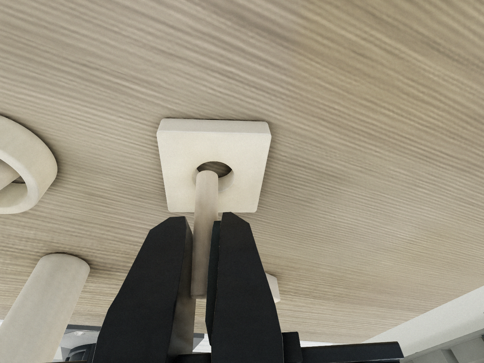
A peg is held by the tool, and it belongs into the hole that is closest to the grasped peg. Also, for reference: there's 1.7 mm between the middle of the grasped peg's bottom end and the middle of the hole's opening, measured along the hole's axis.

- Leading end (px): (207, 175)
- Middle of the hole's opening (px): (214, 178)
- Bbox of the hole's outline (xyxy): [193, 162, 234, 192]
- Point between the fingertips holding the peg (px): (205, 231)
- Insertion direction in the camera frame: [-0.06, -0.67, 0.74]
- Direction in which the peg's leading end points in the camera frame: [-0.05, -0.84, 0.54]
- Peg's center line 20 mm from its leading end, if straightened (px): (205, 212)
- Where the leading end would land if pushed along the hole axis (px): (207, 173)
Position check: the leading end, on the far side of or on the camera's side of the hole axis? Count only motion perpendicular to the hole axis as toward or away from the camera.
Camera's side
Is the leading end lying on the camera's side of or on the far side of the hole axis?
Camera's side
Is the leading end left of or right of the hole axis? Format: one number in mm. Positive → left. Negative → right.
+3
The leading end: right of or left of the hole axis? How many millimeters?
3 mm left
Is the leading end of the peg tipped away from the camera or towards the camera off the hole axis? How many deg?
15 deg towards
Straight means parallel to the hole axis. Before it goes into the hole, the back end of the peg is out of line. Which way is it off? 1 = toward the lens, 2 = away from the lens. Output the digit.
2
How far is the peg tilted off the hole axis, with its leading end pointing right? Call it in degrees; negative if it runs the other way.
-1
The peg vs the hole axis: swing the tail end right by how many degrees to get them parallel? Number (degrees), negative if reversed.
-1
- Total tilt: 15 deg
